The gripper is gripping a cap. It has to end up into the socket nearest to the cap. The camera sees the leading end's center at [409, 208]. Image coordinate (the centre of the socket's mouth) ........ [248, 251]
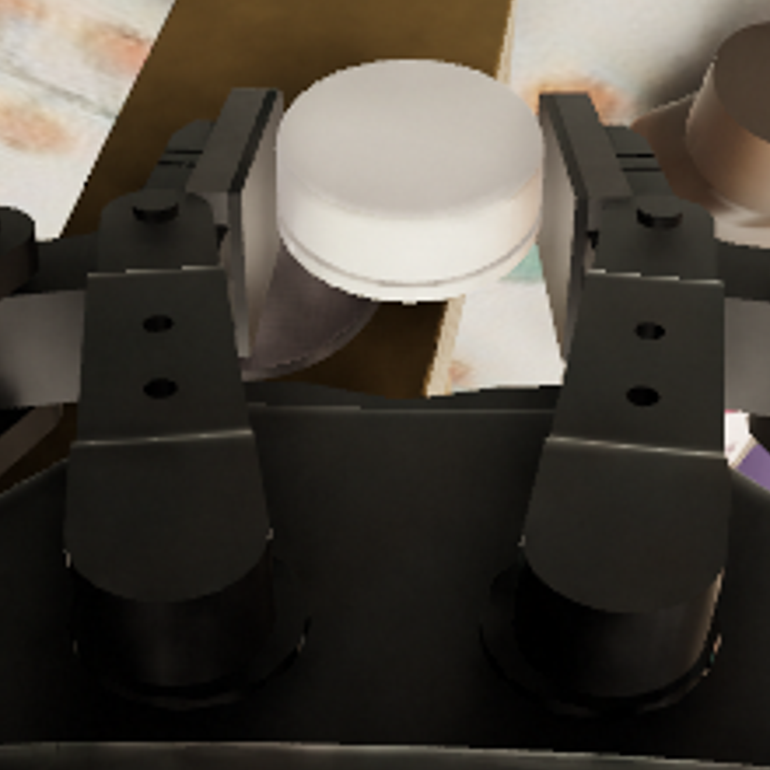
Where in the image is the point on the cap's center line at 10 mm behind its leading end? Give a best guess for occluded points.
[409, 154]

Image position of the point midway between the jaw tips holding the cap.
[409, 170]

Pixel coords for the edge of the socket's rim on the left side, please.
[117, 263]

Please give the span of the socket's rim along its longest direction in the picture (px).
266

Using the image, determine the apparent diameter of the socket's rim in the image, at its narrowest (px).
220

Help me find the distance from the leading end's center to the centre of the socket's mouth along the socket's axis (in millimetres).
9.4

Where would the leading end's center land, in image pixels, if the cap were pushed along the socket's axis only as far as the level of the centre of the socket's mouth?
[409, 245]

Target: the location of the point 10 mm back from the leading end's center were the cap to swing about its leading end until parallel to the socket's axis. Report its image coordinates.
[408, 166]

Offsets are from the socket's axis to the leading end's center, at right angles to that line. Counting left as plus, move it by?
23.8 mm

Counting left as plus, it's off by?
-23.8 mm

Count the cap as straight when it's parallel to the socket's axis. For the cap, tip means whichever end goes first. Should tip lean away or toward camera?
away

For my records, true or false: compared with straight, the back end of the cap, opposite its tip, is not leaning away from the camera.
False

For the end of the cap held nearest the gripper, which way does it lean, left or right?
right

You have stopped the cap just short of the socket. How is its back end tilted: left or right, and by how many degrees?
Right, 3°
